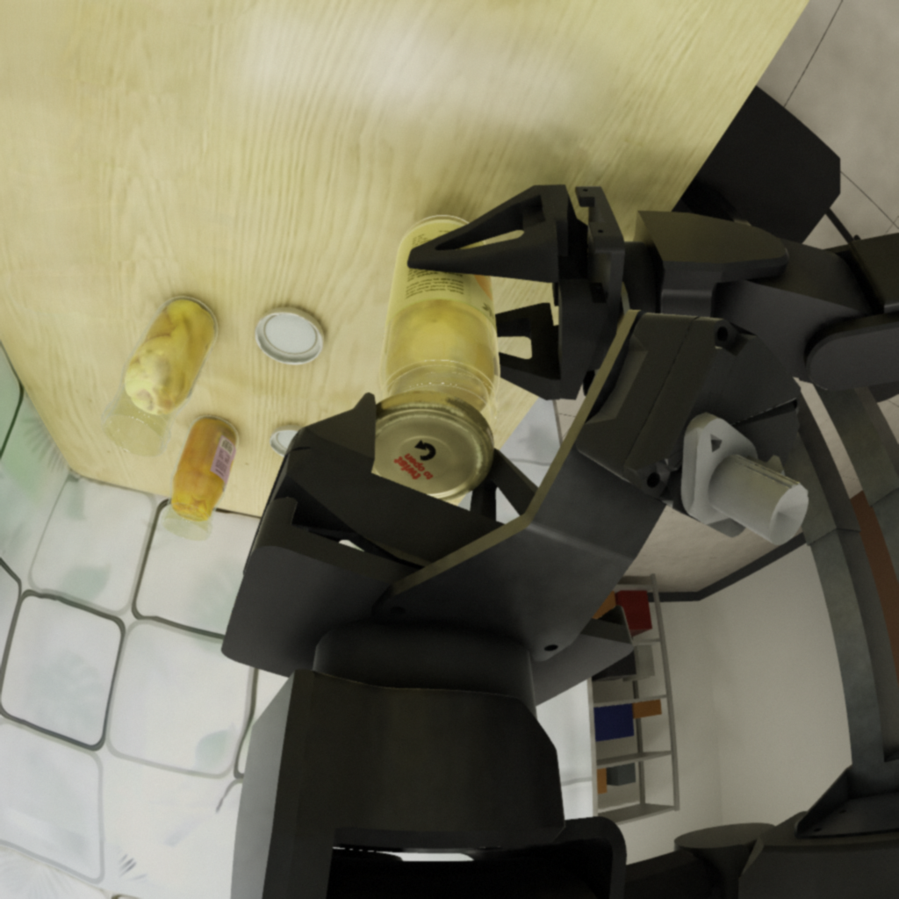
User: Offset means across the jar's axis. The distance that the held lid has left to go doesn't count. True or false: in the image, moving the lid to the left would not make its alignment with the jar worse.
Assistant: False
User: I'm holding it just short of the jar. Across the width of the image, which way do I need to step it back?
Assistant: To the right.
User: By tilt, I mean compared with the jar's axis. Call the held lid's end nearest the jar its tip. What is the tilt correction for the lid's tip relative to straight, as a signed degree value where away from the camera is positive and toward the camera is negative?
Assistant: -13.0°
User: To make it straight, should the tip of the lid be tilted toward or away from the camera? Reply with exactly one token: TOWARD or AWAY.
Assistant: TOWARD
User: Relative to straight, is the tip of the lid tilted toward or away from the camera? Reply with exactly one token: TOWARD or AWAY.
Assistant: AWAY
